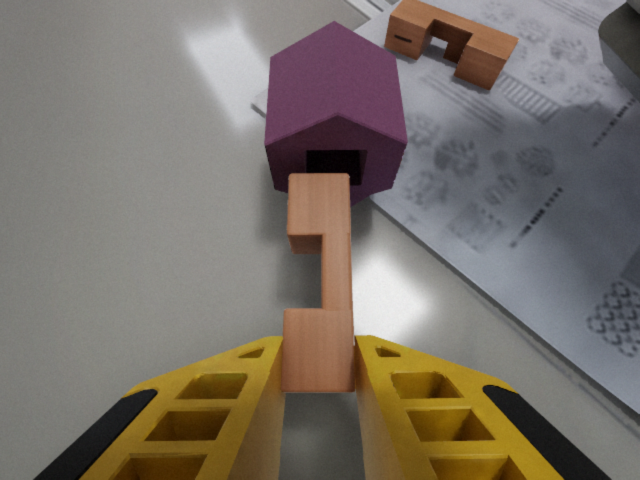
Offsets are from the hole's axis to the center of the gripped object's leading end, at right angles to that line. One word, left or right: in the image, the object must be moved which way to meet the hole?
right
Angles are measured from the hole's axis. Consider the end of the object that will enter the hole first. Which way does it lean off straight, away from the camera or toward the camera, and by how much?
Toward the camera, 4°
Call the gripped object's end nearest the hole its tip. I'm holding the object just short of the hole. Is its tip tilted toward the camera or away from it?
Toward the camera.
